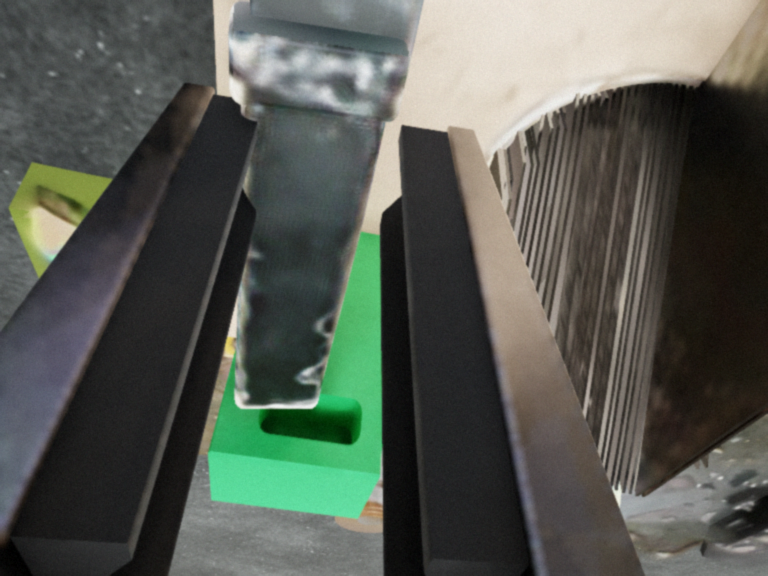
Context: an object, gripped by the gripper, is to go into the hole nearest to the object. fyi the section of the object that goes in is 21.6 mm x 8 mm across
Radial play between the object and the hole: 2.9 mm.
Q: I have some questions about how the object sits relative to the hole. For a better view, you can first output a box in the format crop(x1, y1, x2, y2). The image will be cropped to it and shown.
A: crop(100, 200, 380, 480)
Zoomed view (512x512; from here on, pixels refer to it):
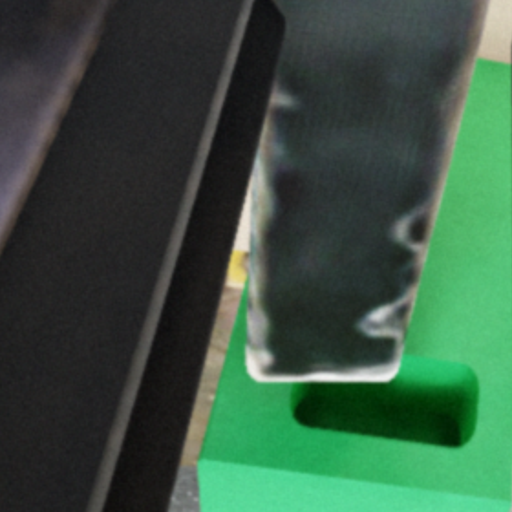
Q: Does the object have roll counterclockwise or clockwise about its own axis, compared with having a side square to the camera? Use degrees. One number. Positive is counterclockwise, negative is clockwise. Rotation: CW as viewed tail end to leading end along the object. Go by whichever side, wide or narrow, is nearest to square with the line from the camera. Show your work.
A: Across its leading end, its midline runs from (249, 364) to (395, 364)
Square to the camera, that would run from (250, 357) to (395, 370)
So it's rolled about 6° counterclockwise
=> 6
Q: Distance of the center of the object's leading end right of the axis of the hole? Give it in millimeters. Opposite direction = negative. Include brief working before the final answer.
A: Leading end at (323, 364), hole at (386, 393)
Gap along the axis ≈ 2.4 mm
Pushed straight in, it lands at (322, 372)
Its miss has a component of 67.0 px left
Scale that way ≈ 6.84 px/mm
Offset = 67.0 / 6.84 = 9.8 mm
=> -9.8
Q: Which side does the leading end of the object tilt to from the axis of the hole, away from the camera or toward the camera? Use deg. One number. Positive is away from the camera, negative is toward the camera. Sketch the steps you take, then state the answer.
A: Leading end at (323, 364)
50 mm back along its center line: (352, 140)
If it were straight, that would be at (351, 147)
The difference has a component of 7.2 px away from the camera
At about 7.02 px/mm, that's 7.2 / 7.02 = 1.0 mm
Its tail end leans asin(1.0 / 50) = 1° that way, so its leading end points toward the camera
=> -1
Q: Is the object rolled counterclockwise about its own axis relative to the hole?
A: yes
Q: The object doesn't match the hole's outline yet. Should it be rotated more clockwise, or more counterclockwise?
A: It should be rotated more clockwise.
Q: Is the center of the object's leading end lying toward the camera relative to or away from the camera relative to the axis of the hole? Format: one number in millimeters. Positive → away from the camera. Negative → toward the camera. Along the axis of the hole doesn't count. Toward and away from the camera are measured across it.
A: 1.9
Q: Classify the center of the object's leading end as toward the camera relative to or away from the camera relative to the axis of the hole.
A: away
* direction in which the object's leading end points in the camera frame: [-0.20, 0.64, 0.75]
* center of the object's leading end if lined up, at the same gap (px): (388, 386)
